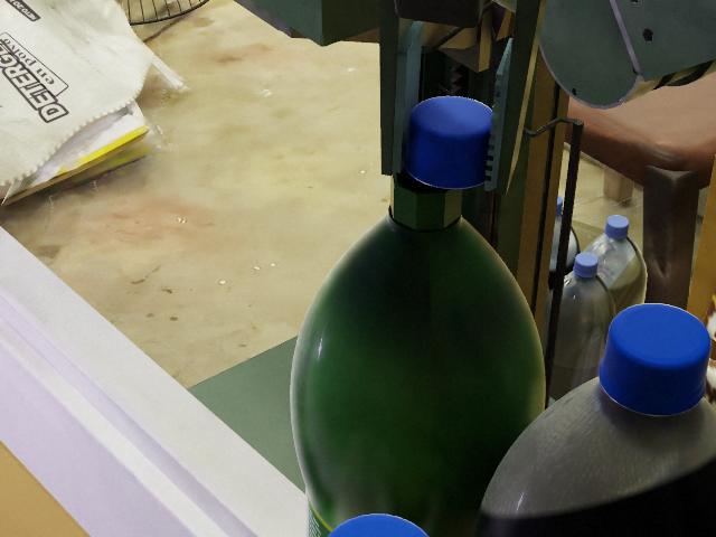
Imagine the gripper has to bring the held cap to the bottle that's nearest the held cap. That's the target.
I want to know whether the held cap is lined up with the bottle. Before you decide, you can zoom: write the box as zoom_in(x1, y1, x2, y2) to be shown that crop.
zoom_in(370, 80, 570, 280)
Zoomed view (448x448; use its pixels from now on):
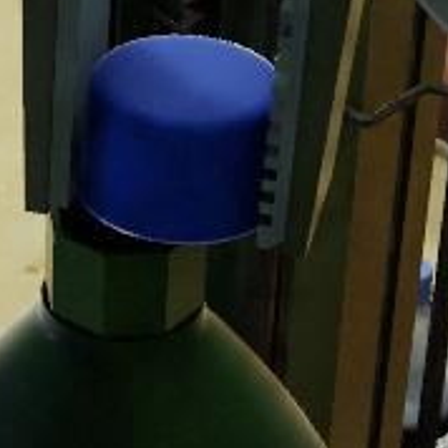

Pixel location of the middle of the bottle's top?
[127, 209]

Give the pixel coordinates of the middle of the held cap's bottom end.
[179, 186]

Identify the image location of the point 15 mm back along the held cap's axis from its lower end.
[186, 100]

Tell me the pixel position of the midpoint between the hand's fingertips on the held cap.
[180, 187]

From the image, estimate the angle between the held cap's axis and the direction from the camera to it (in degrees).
58°

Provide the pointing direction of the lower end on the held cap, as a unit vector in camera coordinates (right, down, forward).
[-0.03, 0.80, 0.60]

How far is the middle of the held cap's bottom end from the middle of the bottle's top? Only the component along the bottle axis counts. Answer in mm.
5.9 mm

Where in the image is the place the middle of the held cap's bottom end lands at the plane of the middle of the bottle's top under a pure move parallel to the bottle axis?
[177, 218]

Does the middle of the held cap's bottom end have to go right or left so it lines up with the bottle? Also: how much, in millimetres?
Left, 7.7 mm

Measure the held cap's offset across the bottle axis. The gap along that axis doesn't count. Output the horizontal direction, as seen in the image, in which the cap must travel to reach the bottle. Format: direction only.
left

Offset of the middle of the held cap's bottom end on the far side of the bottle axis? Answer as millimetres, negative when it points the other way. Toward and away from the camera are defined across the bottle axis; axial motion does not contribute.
-1.8

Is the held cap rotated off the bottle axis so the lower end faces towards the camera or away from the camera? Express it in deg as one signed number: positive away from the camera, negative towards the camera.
-1
